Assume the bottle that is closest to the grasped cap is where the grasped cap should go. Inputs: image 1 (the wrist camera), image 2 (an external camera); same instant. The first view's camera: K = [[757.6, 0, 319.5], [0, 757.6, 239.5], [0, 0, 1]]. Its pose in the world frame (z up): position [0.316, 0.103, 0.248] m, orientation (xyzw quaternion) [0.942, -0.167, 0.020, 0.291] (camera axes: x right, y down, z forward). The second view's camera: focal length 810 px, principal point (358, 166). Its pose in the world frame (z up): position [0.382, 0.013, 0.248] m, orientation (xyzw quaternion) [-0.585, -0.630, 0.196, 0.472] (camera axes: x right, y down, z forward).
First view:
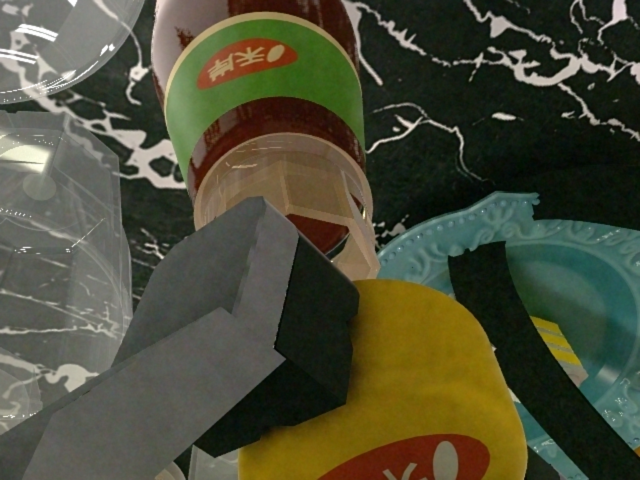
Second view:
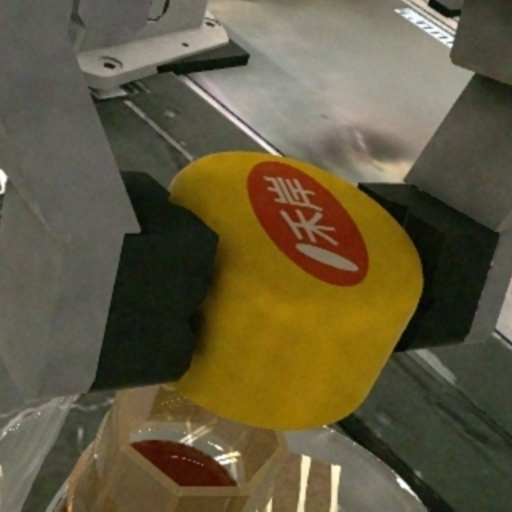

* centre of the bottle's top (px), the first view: (296, 277)
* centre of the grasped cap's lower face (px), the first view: (367, 380)
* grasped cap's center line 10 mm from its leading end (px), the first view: (378, 441)
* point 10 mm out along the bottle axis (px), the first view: (304, 319)
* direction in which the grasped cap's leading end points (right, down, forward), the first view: [-0.06, -0.53, 0.85]
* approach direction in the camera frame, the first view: [-0.14, -0.54, 0.83]
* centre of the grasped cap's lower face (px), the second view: (254, 330)
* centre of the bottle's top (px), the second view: (203, 420)
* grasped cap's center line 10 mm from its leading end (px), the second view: (284, 266)
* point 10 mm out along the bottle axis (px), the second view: (223, 372)
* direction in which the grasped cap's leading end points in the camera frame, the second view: [-0.39, 0.82, 0.41]
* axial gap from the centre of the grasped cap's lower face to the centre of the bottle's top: 24.6 mm
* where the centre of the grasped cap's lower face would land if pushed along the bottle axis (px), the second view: (199, 457)
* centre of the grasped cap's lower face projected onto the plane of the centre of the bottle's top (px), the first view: (336, 266)

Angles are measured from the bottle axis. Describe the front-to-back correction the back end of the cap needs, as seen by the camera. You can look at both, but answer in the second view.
Leaning toward the camera

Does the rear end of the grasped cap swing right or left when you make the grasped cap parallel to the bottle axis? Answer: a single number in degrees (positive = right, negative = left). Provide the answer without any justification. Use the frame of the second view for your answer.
-1

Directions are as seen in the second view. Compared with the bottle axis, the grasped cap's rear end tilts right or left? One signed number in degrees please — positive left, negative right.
-1

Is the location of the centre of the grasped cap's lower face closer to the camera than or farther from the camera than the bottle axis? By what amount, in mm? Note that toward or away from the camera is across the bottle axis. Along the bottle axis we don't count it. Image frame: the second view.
6.2 mm closer

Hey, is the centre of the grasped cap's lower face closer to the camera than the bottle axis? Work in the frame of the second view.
yes

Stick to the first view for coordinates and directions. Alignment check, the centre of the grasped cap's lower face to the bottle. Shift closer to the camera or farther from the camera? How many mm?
0.4 mm farther

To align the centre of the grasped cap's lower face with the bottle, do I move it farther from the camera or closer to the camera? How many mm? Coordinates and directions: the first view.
0.4 mm farther

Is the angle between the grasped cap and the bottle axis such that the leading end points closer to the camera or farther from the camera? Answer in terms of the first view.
farther

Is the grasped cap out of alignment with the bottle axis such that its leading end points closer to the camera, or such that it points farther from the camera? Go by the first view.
farther
